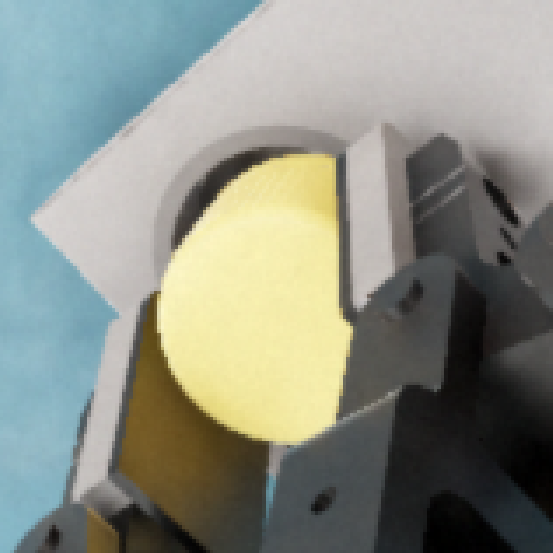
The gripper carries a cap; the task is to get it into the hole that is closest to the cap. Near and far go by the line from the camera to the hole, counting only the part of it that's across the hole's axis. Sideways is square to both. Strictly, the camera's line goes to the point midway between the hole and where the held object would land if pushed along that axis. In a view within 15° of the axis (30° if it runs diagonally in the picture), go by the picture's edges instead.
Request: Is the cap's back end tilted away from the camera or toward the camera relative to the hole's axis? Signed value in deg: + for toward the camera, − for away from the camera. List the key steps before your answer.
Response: If it were straight, the cap would be seen about 26° from end-on
It's seen about 21° from end-on
Its back end leans 26 - 21 = 5° toward the camera, so its leading end points away from the camera
=> 5
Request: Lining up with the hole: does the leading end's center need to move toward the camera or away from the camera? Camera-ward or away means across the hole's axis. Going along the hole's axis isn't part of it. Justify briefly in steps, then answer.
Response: Leading end at [313, 272], hole at [290, 263]
Gap along the axis ≈ 3.0 mm
Pushed straight in, it lands at [318, 262]
Its miss has a component of 14.8 px toward the camera
Scale that way ≈ 7.39 px/mm
Offset = 14.8 / 7.39 = 2.0 mm
=> Away
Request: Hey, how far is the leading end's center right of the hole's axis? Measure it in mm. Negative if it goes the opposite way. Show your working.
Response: Leading end at [313, 272], hole at [290, 263]
Gap along the axis ≈ 3.0 mm
Pushed straight in, it lands at [318, 262]
Its miss has a component of 24.4 px right
Scale that way ≈ 8.19 px/mm
Offset = 24.4 / 8.19 = 3.0 mm
=> 3.0
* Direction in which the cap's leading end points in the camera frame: [0.17, -0.36, 0.92]
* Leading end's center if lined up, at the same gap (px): [284, 272]
